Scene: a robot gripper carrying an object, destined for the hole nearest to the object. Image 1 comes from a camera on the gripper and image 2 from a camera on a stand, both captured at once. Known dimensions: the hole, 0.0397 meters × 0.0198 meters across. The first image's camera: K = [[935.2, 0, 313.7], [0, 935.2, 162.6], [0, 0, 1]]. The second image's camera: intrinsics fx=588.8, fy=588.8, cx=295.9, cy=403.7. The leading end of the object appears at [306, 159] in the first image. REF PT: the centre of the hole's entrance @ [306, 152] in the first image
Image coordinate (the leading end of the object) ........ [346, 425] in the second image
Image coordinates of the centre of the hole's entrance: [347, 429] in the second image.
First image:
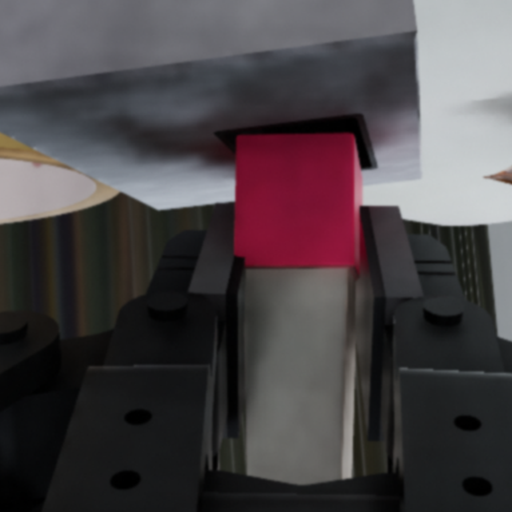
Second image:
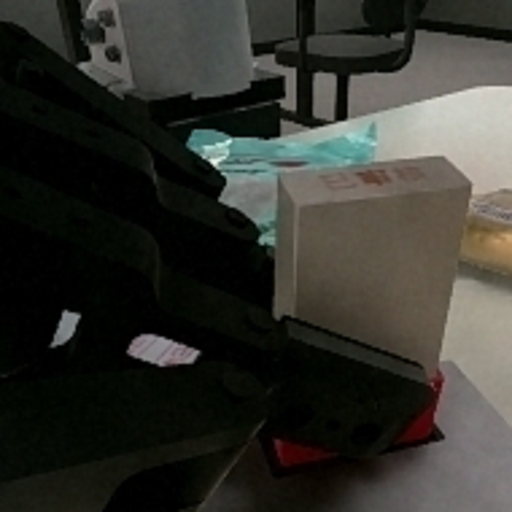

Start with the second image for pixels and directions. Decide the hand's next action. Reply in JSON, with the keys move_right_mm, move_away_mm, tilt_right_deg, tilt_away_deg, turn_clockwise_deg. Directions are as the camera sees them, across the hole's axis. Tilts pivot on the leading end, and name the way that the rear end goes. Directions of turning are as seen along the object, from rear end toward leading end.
{"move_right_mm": 0.2, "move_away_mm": 0.1, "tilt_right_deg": -2, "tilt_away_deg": 6, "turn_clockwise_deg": -2}
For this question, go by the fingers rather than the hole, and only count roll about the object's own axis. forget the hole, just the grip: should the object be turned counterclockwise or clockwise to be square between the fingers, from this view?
clockwise
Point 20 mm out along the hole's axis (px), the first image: [318, 273]
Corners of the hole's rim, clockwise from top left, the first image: [221, 134], [356, 117], [372, 167], [267, 179]
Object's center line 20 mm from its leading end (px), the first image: [305, 280]
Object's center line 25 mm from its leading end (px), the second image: [355, 348]
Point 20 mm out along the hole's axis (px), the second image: [351, 363]
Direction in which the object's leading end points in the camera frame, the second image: [-0.02, 0.70, 0.71]
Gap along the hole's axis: 1.2 mm
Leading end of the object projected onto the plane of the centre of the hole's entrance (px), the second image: [346, 429]
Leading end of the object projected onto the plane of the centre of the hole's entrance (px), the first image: [305, 152]
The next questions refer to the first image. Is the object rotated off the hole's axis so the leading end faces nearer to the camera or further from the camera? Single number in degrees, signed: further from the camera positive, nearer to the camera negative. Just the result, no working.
0
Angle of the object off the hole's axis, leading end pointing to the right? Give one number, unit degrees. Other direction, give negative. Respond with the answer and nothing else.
+6
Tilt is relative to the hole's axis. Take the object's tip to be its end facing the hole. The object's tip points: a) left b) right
b
